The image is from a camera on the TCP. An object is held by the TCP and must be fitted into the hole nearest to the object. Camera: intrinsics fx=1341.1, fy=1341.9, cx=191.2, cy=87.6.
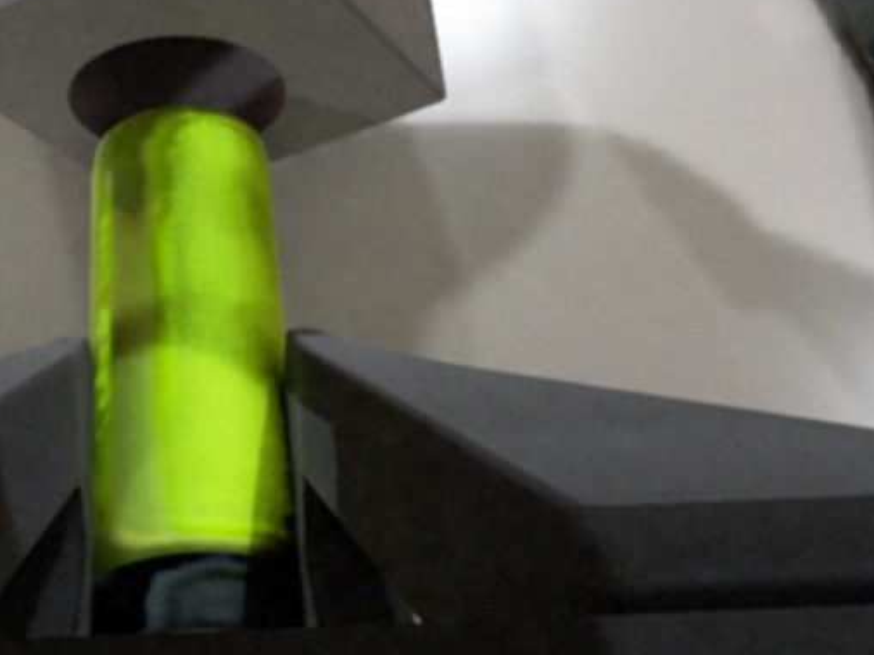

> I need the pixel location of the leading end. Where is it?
(180,153)

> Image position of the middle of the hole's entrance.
(177,98)

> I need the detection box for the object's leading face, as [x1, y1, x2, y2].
[94, 99, 266, 202]

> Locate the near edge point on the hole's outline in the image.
(175,35)

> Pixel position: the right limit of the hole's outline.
(286,96)

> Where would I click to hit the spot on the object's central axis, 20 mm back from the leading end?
(186,332)

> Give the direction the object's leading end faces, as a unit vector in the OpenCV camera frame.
[-0.03, -0.77, 0.63]

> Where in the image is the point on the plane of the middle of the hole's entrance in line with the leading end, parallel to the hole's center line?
(179,112)

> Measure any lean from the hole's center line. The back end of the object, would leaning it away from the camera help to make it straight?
Yes

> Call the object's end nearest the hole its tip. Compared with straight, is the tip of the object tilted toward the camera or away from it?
The tip is tilted 6° away from the camera.

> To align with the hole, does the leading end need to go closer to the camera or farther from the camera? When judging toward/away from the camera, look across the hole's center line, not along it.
closer

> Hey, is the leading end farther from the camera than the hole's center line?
yes

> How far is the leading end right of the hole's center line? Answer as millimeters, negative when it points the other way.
0

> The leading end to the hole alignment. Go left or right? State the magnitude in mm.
0 mm
